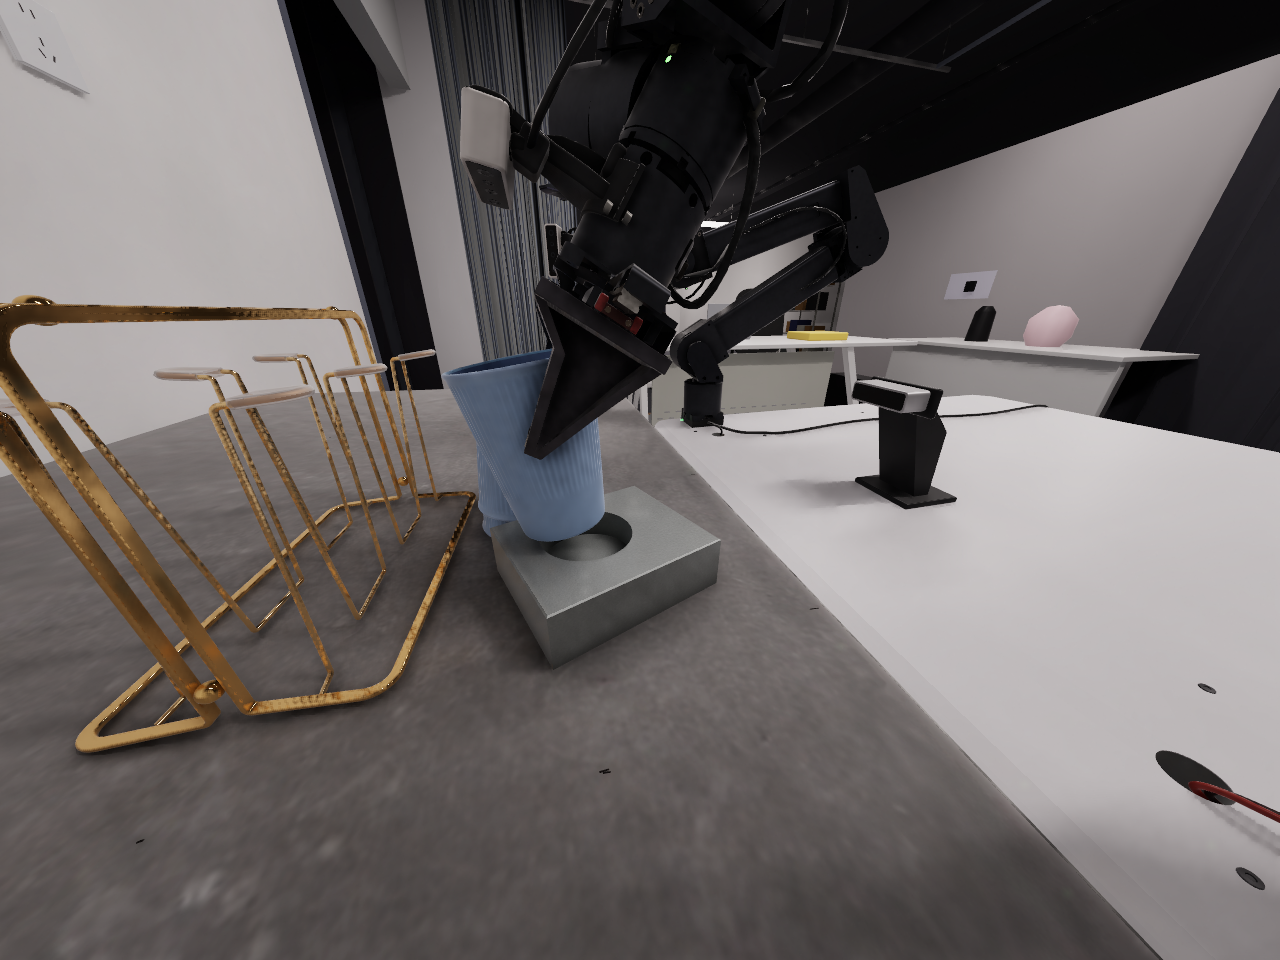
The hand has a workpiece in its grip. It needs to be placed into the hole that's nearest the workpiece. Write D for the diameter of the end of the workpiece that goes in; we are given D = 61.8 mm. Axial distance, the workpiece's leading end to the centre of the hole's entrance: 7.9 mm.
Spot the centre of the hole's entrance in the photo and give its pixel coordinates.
[586, 533]

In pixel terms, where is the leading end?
[565, 518]

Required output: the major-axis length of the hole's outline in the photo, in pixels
94 px

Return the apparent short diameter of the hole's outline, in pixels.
50 px

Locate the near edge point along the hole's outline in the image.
[589, 560]

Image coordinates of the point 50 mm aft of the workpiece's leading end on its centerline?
[545, 451]

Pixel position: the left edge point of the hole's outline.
[539, 538]

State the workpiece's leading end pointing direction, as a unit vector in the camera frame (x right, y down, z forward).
[0.17, 0.90, 0.41]

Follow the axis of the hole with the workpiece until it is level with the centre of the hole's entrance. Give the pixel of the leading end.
[566, 528]

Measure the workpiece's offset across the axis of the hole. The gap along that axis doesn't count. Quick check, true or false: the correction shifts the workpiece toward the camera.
True

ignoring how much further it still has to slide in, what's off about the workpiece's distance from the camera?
it's too far

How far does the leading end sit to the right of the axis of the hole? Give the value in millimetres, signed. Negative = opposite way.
-13.6

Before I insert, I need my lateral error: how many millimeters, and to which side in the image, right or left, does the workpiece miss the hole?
13.6 mm, left

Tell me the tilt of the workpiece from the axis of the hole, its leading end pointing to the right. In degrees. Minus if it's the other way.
10

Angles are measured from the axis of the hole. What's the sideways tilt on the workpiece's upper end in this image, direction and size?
Left, 10°
